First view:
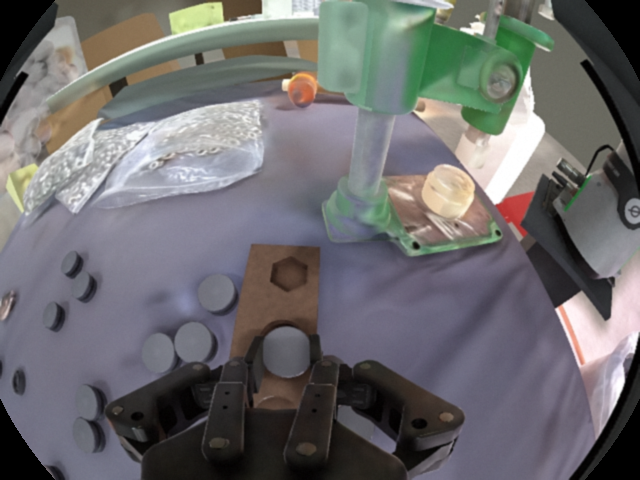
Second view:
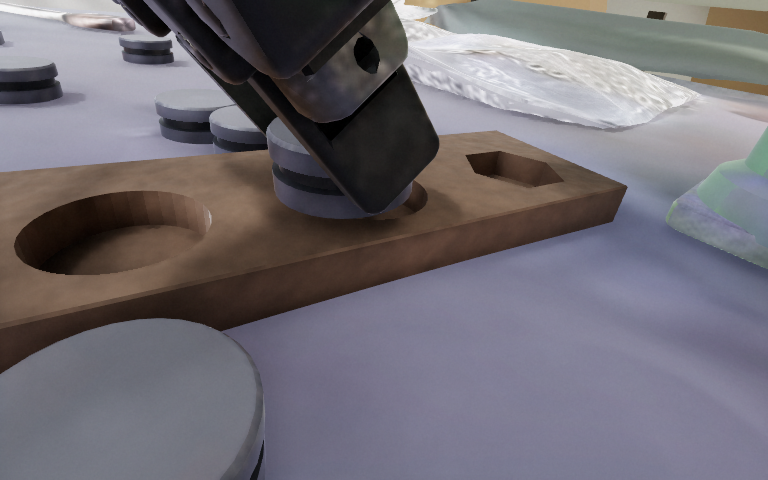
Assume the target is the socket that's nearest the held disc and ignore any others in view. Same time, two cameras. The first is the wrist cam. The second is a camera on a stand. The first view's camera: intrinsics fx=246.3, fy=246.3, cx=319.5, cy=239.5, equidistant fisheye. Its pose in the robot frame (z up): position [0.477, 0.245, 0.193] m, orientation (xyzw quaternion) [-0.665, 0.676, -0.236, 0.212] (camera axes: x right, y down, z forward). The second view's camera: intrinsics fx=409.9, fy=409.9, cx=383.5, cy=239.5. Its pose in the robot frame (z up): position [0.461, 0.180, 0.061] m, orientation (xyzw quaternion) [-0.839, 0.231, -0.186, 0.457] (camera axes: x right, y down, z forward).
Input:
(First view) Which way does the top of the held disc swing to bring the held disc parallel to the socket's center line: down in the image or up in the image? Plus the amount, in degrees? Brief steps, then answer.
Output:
Leading end at (288, 354)
10 mm back along its center line: (287, 352)
If it were straight, that would be at (287, 351)
The difference has a component of 1.1 px down in the image
At about 1.44 px/mm, that's 1.1 / 1.44 = 0.8 mm
Its top leans asin(0.8 / 10) = 5° that way, so its leading end points up in the image
So: 5 deg up
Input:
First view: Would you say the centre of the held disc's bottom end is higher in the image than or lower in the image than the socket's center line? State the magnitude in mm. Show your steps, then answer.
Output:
Leading end at (288, 354), socket at (281, 341)
Gap along the axis ≈ 4.4 mm
Pushed straight in, it lands at (289, 355)
Its miss has a component of 13.1 px down in the image
Scale that way ≈ 1.32 px/mm
Offset = 13.1 / 1.32 = 9.9 mm
So: 9.9 mm lower
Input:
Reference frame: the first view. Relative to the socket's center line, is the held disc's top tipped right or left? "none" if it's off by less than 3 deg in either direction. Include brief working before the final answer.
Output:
Leading end at (288, 354)
10 mm back along its center line: (287, 352)
If it were straight, that would be at (287, 351)
The difference has a component of 0.0 px left
At about 1.51 px/mm, that's 0.0 / 1.51 = 0.0 mm
Its top leans asin(0.0 / 10) = 0° that way
So: none
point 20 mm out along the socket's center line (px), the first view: (278, 334)
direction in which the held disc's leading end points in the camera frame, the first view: [-0.02, 0.54, 0.84]
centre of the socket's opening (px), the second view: (365, 189)
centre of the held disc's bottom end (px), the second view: (344, 188)
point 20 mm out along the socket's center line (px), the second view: (371, 116)
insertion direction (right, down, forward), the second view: [-0.10, 0.85, 0.51]
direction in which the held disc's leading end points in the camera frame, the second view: [-0.04, 0.84, 0.55]
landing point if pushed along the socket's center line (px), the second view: (343, 204)
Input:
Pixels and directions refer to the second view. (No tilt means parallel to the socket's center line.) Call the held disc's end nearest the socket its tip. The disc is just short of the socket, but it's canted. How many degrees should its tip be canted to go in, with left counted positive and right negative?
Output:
+4°
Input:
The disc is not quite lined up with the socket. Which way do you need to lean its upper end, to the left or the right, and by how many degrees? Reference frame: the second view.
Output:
To the right, 4°
